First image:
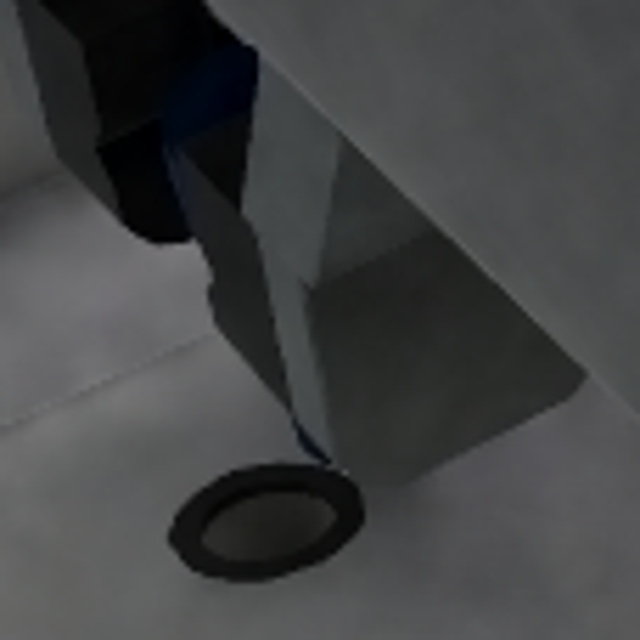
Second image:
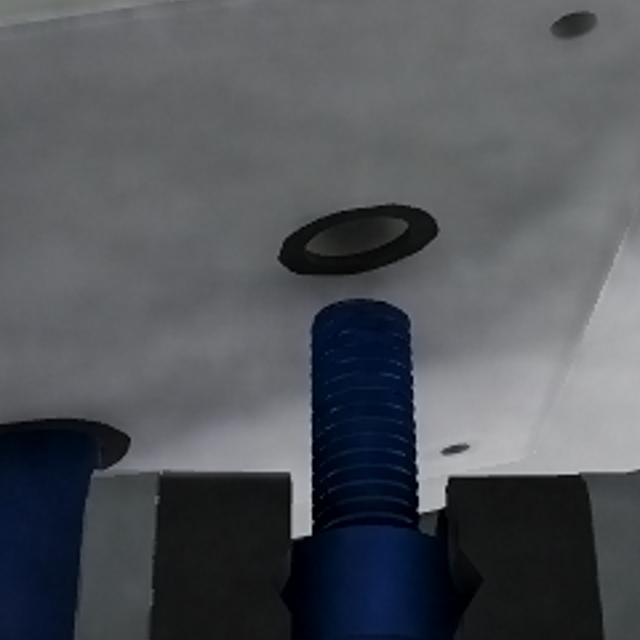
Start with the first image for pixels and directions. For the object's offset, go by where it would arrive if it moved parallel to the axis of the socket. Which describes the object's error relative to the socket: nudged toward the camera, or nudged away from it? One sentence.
It's nudged away from the camera.

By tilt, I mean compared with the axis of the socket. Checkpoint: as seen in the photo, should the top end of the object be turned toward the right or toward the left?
right

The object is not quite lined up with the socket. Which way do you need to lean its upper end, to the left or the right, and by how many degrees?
To the right, 4°

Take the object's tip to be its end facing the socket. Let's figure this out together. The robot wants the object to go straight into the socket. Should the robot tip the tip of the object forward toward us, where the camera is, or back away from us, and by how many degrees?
Forward toward us, 13 degrees.

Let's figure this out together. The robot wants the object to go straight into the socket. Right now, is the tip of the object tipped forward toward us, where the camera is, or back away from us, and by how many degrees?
Back away from us, 13 degrees.

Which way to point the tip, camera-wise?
Toward the camera.

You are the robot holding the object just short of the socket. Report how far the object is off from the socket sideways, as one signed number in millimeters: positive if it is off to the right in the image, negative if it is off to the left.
+7 mm

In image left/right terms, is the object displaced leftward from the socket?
No

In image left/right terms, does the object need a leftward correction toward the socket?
Yes
